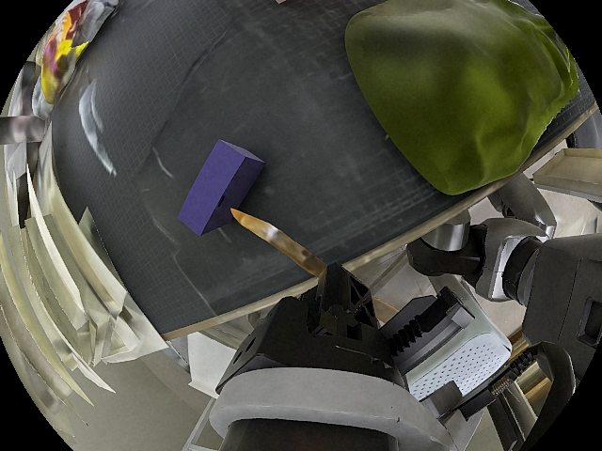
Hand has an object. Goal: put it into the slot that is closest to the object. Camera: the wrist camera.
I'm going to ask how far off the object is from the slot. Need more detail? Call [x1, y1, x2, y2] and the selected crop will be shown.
[170, 160, 270, 260]
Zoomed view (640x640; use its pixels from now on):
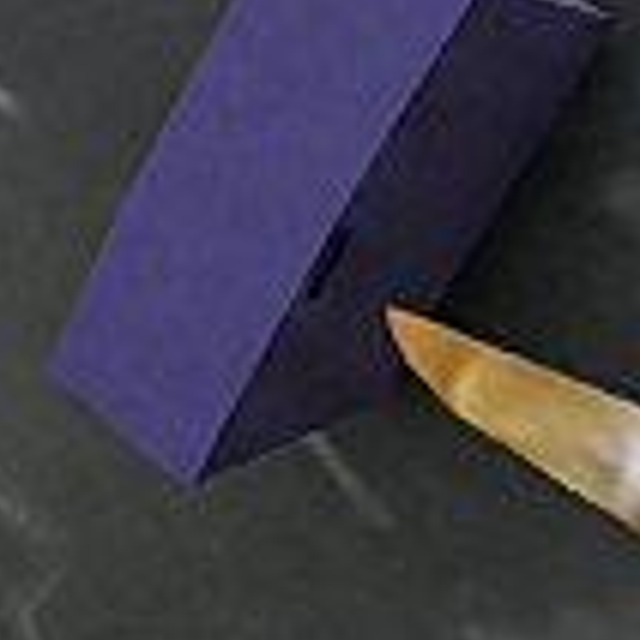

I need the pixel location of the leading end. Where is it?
[384, 311]

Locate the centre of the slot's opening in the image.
[328, 265]

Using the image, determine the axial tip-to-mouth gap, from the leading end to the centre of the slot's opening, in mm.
7.5 mm

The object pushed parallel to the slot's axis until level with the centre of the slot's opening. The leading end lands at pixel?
[331, 271]

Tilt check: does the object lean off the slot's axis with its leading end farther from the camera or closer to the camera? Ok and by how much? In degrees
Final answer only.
Closer, 1°

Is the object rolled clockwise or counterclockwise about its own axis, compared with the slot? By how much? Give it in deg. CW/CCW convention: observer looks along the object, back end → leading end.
Hard to tell from this view: somewhere between 16° clockwise and 22° counterclockwise. A closer look or another angle would help.
